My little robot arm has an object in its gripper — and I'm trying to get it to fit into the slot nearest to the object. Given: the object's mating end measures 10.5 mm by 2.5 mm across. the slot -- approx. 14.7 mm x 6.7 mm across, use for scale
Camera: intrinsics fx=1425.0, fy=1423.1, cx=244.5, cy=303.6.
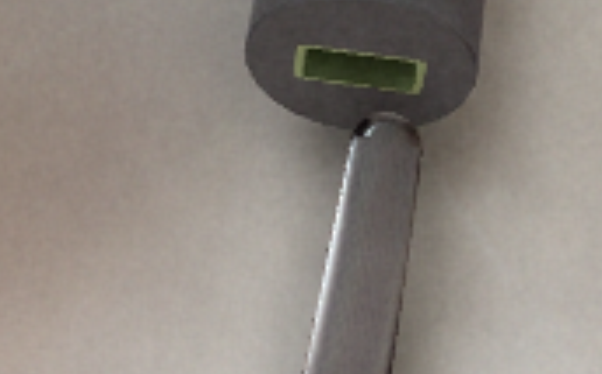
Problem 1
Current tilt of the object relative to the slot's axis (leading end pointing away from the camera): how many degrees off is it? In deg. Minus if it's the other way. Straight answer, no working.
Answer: -9
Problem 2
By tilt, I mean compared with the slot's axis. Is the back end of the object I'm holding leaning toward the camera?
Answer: No.
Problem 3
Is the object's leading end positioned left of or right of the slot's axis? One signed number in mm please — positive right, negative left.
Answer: 4.9
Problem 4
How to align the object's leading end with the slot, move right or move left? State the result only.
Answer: left
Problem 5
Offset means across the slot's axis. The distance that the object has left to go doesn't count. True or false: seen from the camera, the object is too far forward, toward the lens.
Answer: False
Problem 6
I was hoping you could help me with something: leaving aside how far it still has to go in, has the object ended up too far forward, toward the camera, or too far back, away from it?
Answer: back
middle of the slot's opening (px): (359,69)
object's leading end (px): (391,112)
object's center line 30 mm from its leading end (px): (356,328)
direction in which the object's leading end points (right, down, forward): [0.17, -0.95, 0.26]
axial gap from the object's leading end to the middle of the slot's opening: 1.3 mm
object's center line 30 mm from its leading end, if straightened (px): (364,317)
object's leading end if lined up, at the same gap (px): (358,78)
